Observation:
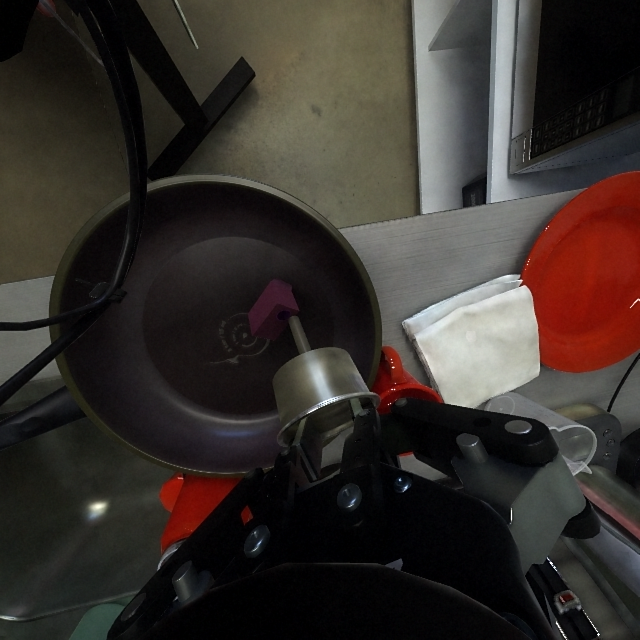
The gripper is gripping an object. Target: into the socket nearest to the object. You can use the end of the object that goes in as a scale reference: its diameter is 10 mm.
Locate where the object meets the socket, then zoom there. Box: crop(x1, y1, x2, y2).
crop(250, 270, 350, 370)
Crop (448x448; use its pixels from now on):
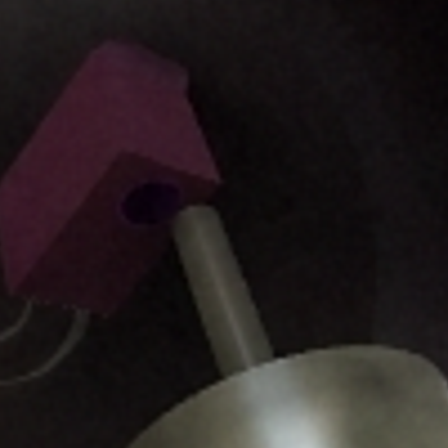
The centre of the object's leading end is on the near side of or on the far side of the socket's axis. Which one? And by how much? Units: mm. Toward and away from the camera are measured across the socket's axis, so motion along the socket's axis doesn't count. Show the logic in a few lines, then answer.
Leading end at x=194, y=222, socket at x=152, y=203
Gap along the axis ≈ 0.6 mm
Pushed straight in, it lands at x=194, y=220
Its miss has a component of 29.5 px to the far side
Scale that way ≈ 3.44 px/mm
Offset = 29.5 / 3.44 = 8.6 mm
Answer: Far side, 8.6 mm
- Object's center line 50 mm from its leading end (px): x=271, y=429
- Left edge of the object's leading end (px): x=171, y=230
